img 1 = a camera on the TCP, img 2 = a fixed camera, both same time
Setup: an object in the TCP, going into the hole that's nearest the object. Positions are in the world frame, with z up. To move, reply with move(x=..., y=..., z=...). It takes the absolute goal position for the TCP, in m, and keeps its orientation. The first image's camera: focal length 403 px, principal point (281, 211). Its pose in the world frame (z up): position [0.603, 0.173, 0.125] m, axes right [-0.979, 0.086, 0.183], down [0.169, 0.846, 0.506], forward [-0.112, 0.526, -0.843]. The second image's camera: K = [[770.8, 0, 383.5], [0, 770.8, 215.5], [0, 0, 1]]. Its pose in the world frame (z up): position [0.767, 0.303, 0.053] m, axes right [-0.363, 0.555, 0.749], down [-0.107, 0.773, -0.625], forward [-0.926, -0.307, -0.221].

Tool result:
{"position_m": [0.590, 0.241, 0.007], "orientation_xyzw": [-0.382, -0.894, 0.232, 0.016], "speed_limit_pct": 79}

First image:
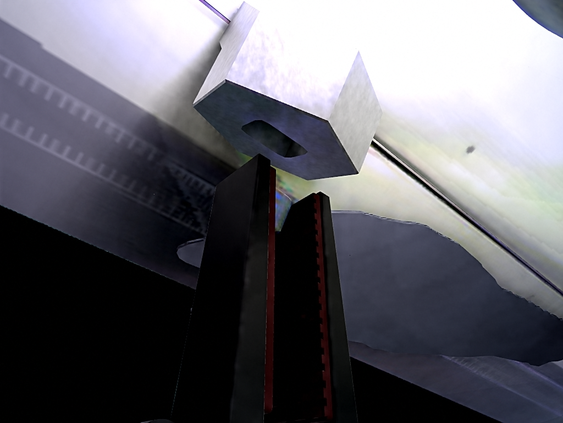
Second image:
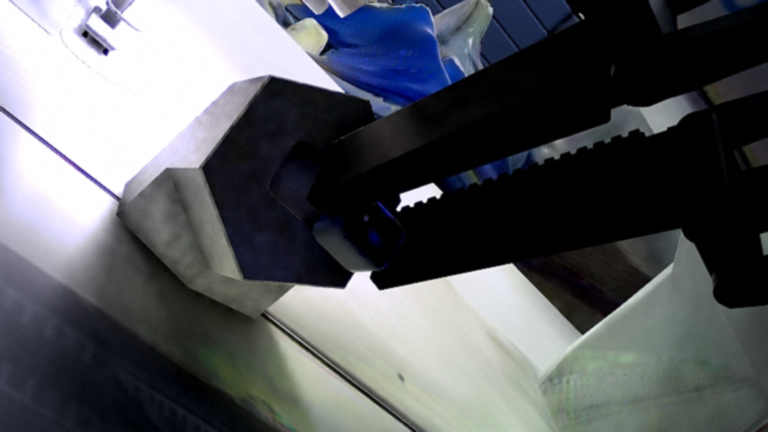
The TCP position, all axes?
[0.590, 0.241, 0.007]
